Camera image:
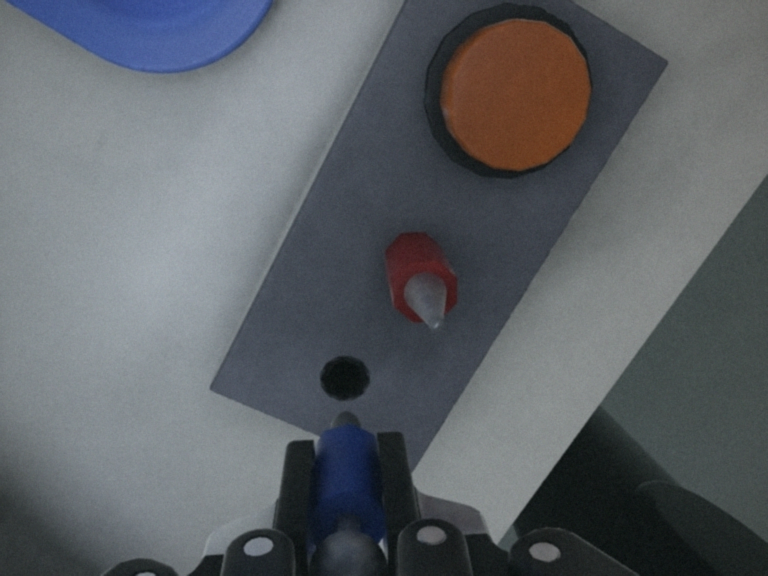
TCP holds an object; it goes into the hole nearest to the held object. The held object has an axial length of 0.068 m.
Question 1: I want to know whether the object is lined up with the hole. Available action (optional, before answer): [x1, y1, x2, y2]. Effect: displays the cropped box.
[250, 330, 440, 520]
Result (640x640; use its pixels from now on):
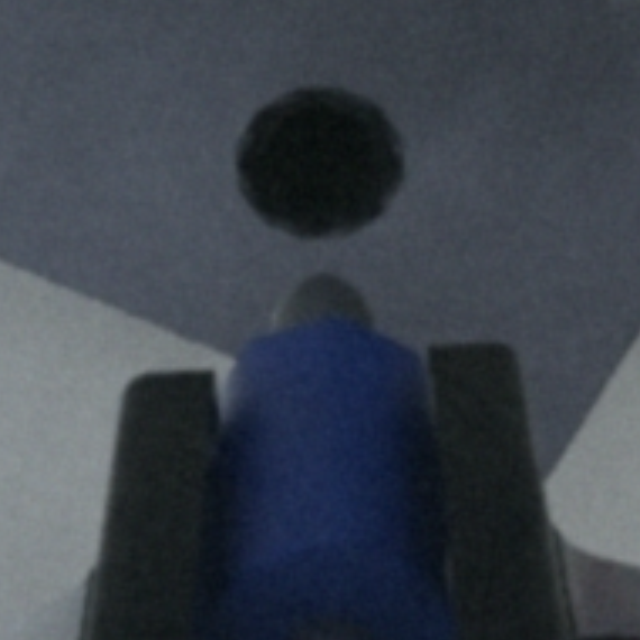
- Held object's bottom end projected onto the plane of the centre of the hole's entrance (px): (319,165)
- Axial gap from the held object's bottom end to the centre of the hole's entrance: 24 mm
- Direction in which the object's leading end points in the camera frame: [-0.06, -0.30, 0.95]
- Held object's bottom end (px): (323,300)
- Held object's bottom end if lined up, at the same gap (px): (324,299)

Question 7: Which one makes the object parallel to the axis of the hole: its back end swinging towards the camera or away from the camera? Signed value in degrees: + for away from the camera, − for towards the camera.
2.0

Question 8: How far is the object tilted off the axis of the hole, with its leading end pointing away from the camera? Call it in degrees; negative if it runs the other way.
2.0

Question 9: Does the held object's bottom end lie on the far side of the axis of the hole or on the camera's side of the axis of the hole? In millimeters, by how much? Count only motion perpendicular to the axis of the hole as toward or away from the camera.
0 mm

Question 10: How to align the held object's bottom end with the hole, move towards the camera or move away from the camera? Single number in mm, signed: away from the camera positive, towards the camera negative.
0
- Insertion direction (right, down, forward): [-0.07, -0.33, 0.94]
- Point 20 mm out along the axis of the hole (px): (323,276)
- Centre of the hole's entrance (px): (320,164)
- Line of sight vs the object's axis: 28.1°
